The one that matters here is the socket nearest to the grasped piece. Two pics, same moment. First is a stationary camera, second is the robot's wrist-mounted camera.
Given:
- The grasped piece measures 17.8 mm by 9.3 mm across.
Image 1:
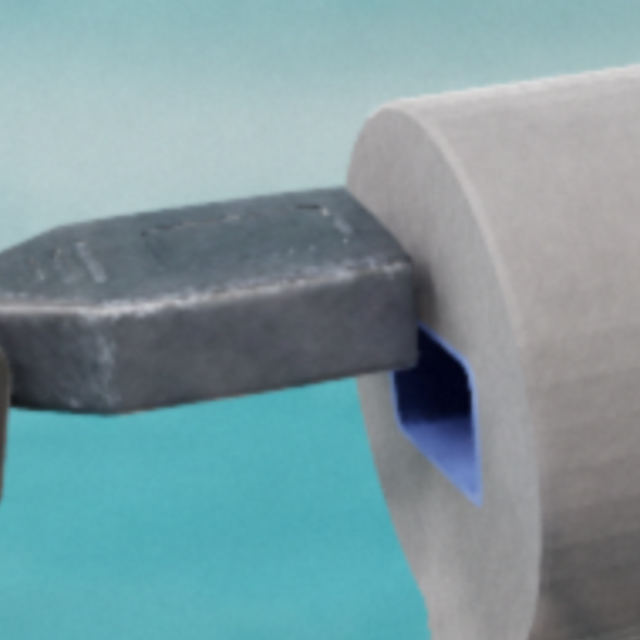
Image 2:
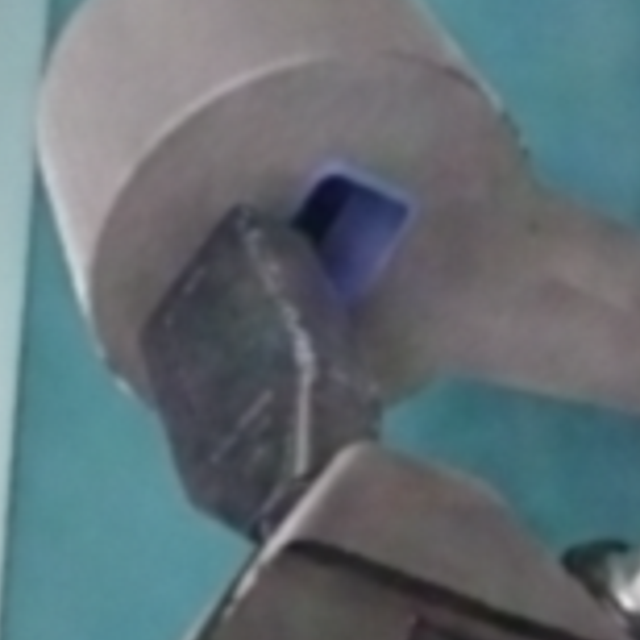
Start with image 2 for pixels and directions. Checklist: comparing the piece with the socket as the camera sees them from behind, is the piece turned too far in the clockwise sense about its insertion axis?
Yes
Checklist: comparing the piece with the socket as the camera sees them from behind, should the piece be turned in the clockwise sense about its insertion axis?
No
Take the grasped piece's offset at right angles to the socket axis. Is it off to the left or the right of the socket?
left
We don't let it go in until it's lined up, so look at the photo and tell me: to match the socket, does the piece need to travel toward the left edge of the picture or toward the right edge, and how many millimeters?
Toward the right edge, 9.0 mm
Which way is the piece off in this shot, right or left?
It's off to the left.
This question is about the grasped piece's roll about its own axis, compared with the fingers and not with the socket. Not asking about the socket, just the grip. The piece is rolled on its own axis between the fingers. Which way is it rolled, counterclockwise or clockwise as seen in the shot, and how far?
Clockwise, 11°
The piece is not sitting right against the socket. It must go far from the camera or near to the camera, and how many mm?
Far from the camera, by 4.4 mm.
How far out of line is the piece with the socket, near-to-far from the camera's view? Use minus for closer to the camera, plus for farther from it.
-4.4 mm
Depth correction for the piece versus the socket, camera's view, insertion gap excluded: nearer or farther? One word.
farther
